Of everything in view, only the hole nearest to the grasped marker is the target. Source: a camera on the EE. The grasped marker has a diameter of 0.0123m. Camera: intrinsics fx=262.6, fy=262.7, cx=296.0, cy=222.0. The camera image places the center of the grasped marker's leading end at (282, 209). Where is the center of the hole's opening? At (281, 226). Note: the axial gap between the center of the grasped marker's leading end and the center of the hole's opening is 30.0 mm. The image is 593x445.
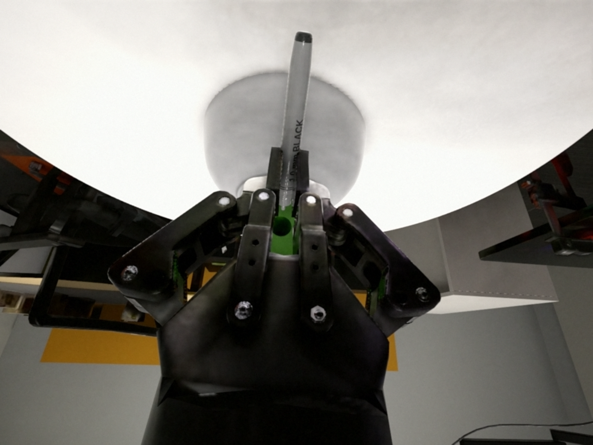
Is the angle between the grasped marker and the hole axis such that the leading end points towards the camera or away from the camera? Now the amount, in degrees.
Towards, 28.0 degrees
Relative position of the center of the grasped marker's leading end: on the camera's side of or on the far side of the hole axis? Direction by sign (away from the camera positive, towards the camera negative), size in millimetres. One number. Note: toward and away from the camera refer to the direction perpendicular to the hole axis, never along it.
0.1
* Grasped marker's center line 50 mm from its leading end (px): (291, 141)
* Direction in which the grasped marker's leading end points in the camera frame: [-0.13, 0.78, 0.62]
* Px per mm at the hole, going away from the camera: 1.1
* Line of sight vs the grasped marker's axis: 54.1 degrees
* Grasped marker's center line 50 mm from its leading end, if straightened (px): (287, 168)
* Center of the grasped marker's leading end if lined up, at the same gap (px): (282, 210)
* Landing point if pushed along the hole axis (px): (280, 226)
